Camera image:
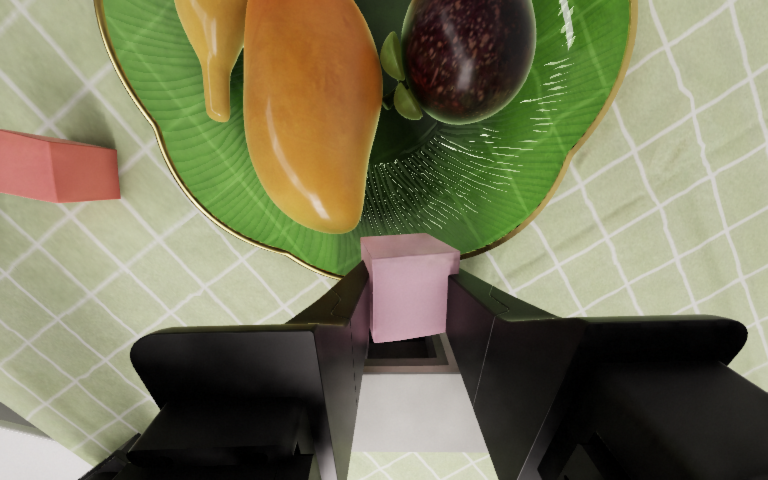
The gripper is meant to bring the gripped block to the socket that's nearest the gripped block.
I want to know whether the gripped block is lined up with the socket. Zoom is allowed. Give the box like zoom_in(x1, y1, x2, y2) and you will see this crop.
zoom_in(300, 180, 590, 470)
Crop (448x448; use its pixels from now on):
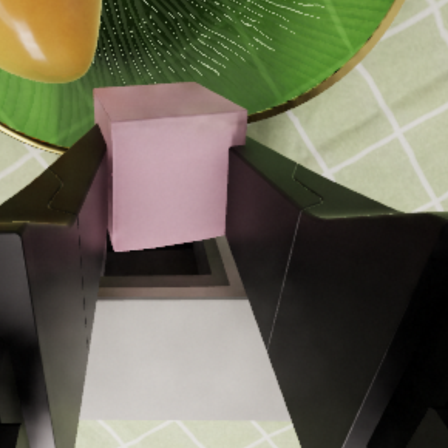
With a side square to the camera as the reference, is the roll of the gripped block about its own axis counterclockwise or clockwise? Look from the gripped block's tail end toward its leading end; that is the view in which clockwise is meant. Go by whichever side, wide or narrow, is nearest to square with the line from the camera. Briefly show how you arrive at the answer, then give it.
Across its leading end, its midline runs from (104, 215) to (212, 201)
Square to the camera, that would run from (104, 206) to (216, 209)
So it's rolled about 16° counterclockwise
Final answer: counterclockwise
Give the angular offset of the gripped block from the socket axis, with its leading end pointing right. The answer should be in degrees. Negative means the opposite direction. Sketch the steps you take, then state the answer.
Leading end at (159, 208)
30 mm back along its center line: (160, 110)
If it were straight, that would be at (158, 110)
The difference has a component of 1.3 px right
At about 3.64 px/mm, that's 1.3 / 3.64 = 0.4 mm
Its tail end leans asin(0.4 / 30) = 1° that way, so its leading end points left
Final answer: -1
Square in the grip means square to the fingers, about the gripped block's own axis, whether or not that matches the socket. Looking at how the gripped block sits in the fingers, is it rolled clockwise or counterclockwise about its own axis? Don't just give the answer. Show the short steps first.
Across its leading end, its midline runs from (104, 215) to (212, 201)
Square in the fingers, that would run from (103, 209) to (215, 206)
So it's rolled about 9° counterclockwise
Final answer: counterclockwise
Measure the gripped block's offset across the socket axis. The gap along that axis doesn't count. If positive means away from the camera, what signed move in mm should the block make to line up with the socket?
+11.7 mm
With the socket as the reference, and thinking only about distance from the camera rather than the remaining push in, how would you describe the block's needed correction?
Further from the camera
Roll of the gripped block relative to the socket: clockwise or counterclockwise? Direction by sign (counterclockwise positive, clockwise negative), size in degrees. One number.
13
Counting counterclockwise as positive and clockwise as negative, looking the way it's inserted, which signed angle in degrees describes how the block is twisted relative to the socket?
13°
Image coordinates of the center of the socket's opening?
(150, 236)
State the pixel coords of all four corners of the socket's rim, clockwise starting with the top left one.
(104, 208), (194, 207), (212, 275), (93, 276)
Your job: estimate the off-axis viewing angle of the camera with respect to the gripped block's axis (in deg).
58
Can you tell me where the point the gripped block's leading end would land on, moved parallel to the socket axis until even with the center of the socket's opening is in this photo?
(160, 261)
